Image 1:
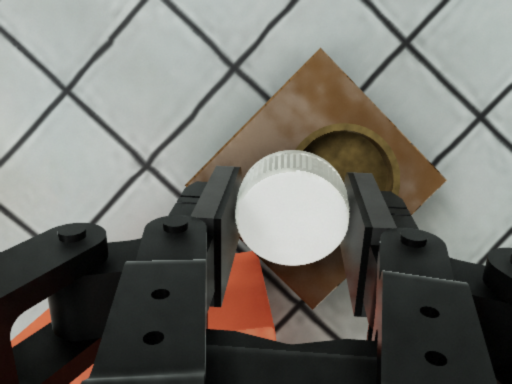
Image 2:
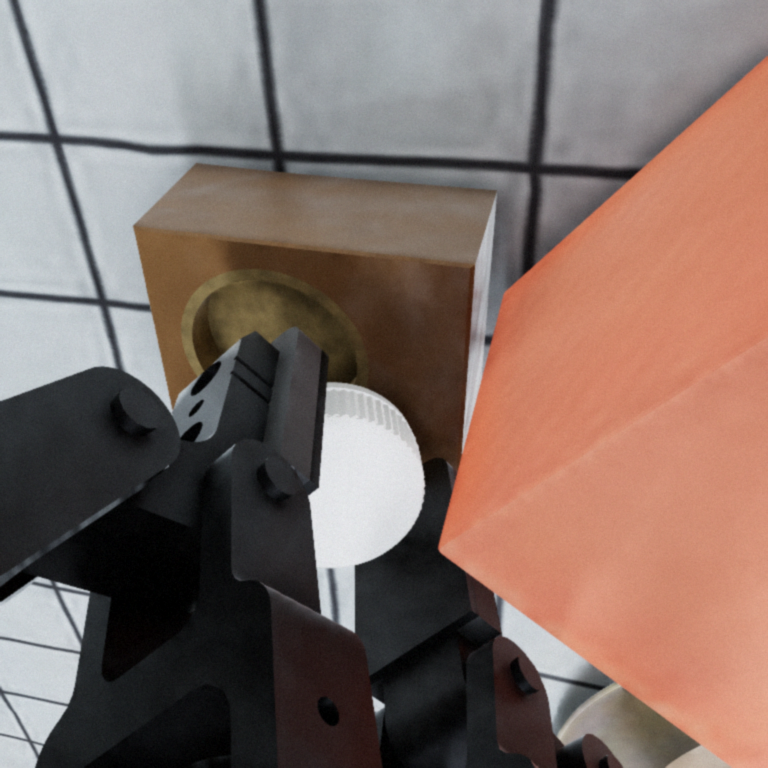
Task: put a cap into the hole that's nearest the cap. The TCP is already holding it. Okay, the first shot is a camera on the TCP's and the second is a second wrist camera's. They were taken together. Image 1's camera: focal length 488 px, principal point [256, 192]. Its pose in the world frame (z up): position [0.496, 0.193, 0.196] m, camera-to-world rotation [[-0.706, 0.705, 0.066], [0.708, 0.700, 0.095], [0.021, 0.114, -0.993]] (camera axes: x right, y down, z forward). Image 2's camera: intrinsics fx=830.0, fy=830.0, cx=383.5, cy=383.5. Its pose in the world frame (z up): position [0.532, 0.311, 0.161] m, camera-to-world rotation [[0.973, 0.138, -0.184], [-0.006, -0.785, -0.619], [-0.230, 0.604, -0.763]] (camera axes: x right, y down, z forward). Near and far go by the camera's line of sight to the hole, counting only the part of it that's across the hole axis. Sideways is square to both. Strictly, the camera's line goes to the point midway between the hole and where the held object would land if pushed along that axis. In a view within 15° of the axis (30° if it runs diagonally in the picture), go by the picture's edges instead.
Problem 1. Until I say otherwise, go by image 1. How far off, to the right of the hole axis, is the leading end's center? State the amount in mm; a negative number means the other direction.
-16.7

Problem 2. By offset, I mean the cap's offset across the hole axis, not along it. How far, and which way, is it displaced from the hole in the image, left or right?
16.7 mm left

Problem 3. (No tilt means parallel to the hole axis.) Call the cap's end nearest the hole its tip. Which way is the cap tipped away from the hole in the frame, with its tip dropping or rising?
rising

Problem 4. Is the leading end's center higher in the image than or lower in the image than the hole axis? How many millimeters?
Lower, 3.4 mm

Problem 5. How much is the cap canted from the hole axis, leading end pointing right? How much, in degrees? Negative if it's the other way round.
5

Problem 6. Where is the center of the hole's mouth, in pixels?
[343, 181]

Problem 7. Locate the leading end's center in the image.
[292, 198]

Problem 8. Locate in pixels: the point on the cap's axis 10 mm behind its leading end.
[292, 216]

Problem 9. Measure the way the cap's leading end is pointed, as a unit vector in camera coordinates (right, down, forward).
[0.07, -0.46, 0.88]

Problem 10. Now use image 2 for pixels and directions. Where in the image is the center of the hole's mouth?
[273, 355]

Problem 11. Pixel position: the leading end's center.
[330, 457]

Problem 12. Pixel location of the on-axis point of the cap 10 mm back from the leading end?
[333, 491]

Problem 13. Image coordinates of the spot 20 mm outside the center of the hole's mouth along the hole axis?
[232, 427]

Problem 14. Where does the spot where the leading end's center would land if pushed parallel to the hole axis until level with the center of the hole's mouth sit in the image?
[351, 407]

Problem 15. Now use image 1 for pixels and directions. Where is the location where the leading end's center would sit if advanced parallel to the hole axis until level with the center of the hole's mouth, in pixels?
[288, 192]

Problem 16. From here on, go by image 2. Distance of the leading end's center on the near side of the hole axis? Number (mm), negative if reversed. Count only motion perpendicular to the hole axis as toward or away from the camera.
-3.0

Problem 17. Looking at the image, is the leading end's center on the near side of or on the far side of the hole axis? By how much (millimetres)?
Far side, 3.0 mm
